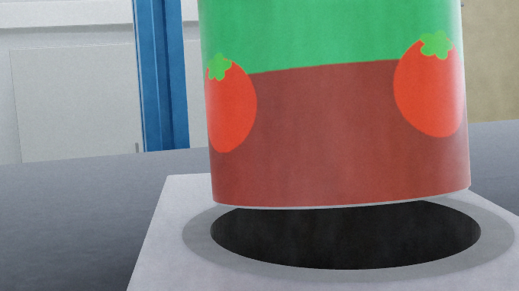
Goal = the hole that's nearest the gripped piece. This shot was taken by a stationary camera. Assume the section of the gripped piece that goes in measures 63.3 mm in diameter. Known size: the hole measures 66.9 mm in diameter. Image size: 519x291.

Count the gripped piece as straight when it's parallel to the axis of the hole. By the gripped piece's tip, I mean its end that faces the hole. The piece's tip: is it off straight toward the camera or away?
Toward, by 7°.
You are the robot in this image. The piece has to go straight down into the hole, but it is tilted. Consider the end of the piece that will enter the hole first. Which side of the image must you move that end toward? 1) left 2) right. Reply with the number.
1
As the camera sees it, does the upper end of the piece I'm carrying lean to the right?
No
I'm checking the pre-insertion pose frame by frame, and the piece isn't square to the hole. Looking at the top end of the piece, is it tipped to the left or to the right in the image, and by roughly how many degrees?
To the left, about 3°
